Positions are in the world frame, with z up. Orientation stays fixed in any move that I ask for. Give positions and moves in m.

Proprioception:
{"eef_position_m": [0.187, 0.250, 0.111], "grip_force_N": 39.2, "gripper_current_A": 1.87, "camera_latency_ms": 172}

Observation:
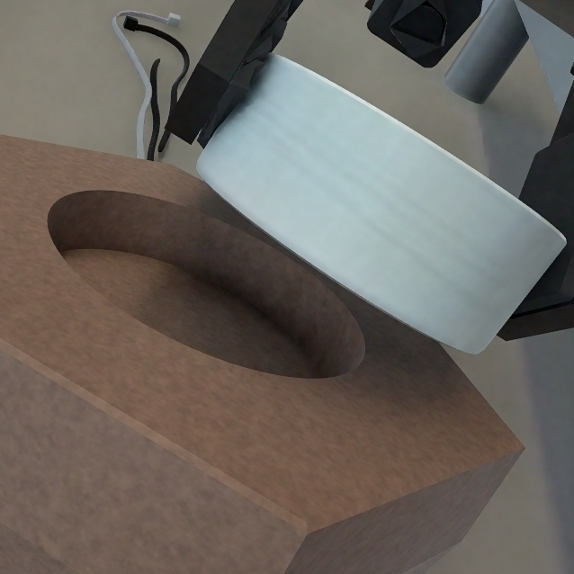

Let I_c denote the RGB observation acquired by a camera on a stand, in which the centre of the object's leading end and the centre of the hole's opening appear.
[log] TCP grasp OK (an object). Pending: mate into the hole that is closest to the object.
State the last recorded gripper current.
1.87 A
